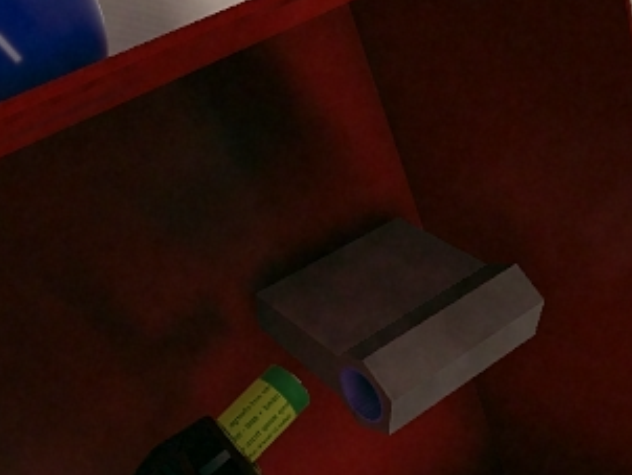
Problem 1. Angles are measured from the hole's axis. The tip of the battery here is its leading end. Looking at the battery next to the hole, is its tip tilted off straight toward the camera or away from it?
Its tip is tilted off toward the camera.
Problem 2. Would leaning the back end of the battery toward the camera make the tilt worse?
No
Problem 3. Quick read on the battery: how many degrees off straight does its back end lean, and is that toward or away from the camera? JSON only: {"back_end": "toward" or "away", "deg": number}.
{"back_end": "away", "deg": 9}
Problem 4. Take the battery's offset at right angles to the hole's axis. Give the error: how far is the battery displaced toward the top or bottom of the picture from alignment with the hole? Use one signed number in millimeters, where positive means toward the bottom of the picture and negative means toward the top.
-9.4 mm
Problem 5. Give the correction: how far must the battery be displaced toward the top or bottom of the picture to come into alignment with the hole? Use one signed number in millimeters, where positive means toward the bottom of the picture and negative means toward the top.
+9.4 mm
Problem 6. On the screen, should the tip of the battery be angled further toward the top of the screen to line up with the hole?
No
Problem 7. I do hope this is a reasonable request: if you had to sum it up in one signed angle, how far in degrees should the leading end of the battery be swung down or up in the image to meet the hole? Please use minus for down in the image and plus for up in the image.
-13°
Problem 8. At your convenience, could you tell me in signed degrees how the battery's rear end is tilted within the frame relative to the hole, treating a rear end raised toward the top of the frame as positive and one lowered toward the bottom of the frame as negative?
-13°
